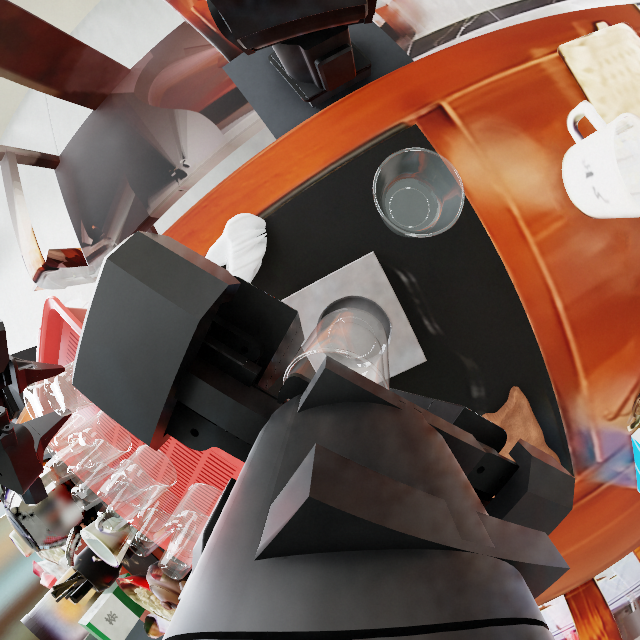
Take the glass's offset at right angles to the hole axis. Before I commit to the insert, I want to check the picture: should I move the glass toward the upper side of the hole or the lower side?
Move it toward the upper side in the picture.

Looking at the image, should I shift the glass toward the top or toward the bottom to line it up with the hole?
Shift it toward the top of the image.

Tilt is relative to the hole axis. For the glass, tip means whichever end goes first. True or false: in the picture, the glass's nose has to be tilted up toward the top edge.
False

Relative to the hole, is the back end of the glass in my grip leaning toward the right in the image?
No

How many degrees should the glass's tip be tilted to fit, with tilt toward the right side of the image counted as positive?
-4°

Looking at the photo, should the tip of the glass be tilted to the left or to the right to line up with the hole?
To the left.
